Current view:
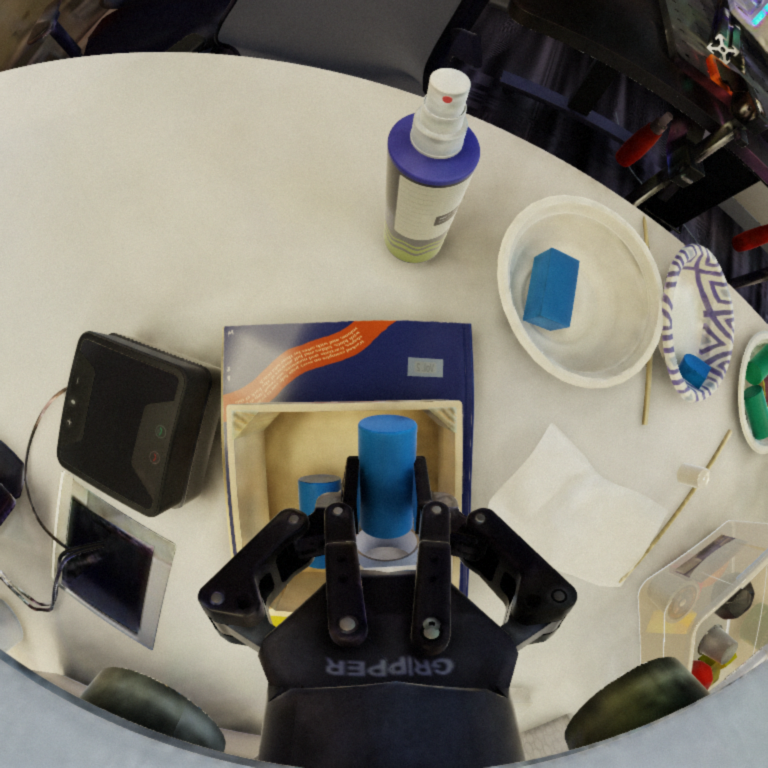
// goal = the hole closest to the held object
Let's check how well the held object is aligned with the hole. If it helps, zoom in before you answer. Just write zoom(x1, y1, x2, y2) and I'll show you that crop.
zoom(300, 370, 530, 600)
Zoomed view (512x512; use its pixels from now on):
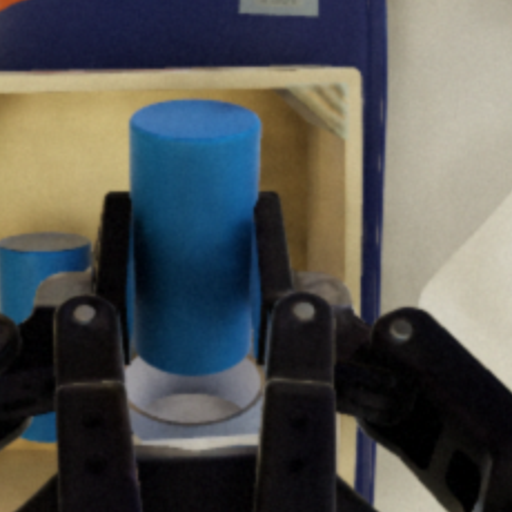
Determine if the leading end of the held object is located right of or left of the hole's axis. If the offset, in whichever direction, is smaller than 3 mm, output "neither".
neither
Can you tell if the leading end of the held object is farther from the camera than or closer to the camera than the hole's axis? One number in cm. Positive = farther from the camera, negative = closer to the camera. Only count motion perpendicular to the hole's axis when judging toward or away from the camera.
0.35
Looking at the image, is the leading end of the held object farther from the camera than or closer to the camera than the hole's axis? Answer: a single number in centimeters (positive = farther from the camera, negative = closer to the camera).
0.35
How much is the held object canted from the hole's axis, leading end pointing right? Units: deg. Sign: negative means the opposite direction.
-1
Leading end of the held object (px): [192, 344]
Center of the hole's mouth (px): [191, 379]
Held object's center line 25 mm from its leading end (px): [193, 257]
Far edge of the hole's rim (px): [191, 341]
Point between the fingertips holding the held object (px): [191, 218]
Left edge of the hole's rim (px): [122, 378]
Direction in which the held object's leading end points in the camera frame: [-0.01, 0.97, 0.22]
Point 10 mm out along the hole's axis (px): [191, 347]
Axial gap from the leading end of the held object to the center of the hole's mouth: 0.87 cm
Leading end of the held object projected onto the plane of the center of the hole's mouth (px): [192, 371]
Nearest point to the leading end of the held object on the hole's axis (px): [191, 352]
